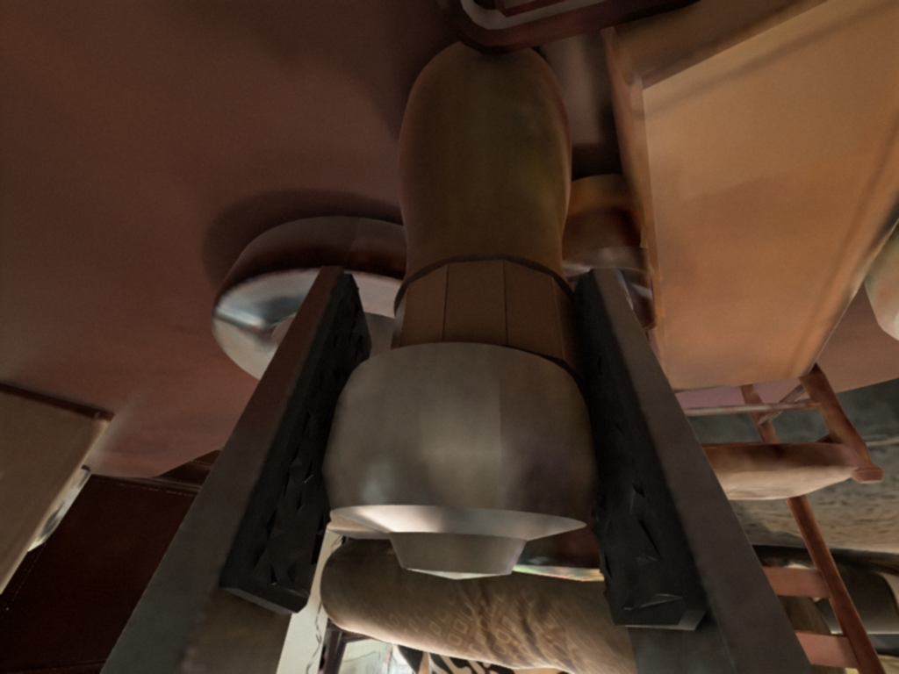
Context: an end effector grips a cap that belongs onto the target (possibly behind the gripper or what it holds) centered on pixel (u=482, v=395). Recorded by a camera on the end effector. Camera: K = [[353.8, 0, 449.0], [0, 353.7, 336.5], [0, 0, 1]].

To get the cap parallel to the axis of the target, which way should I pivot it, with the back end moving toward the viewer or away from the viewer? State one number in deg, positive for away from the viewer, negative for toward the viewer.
-1

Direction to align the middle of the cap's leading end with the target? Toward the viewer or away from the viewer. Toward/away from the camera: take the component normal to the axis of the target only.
away

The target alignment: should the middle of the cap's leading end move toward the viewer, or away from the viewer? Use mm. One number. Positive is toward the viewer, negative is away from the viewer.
-1.8

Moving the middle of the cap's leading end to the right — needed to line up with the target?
yes

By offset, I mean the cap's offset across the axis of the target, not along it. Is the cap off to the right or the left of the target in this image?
The left
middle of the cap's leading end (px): (461, 399)
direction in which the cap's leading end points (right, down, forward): [0.05, -0.85, 0.53]
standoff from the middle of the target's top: 1.7 mm
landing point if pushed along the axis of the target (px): (461, 390)
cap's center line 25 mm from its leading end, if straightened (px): (455, 561)
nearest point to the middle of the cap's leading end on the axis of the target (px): (482, 403)
